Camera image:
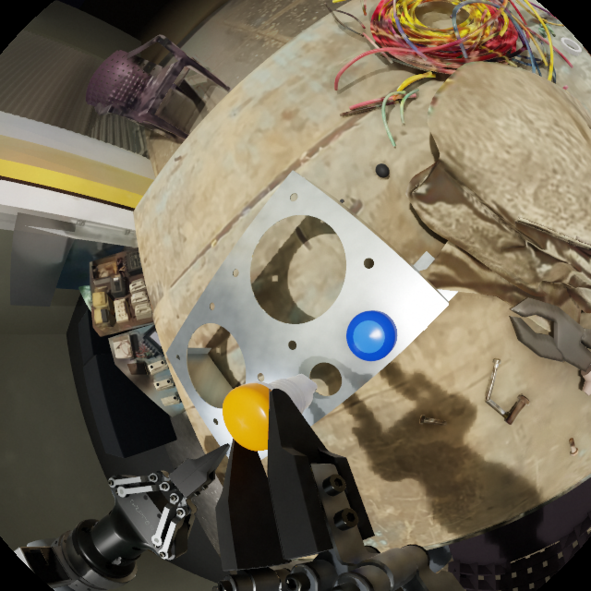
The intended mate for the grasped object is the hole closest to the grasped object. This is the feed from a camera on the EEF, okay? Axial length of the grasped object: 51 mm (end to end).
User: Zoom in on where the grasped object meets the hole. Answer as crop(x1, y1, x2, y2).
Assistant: crop(240, 290, 370, 420)
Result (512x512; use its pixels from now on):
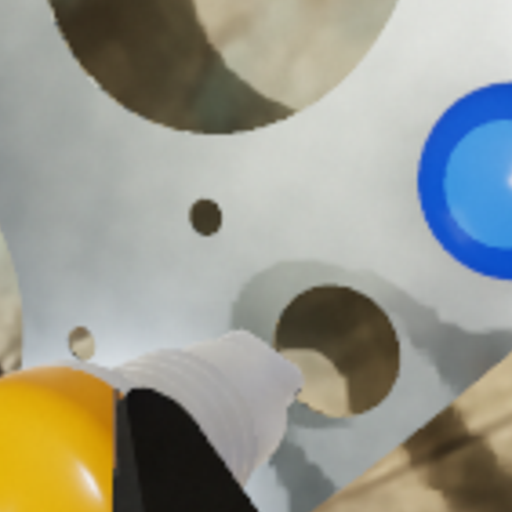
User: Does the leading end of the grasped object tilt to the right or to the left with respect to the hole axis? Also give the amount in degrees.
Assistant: Left, 0.5°
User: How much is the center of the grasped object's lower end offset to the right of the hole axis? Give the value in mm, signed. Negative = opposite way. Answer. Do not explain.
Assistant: -0.9
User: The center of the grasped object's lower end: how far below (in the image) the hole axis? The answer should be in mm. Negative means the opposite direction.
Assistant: -1.2
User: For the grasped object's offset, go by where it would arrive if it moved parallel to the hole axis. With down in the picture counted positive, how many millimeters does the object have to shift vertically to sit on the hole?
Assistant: 1.2 mm
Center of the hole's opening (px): (334, 352)
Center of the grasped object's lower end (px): (255, 386)
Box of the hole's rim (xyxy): [272, 285, 400, 417]
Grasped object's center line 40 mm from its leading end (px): (76, 489)
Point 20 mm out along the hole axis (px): (278, 386)
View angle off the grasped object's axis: 31.9°
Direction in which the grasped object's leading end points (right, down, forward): [0.48, 0.03, 0.88]
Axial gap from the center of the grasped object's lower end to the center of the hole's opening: 25.3 mm
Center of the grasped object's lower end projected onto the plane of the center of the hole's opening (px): (330, 343)
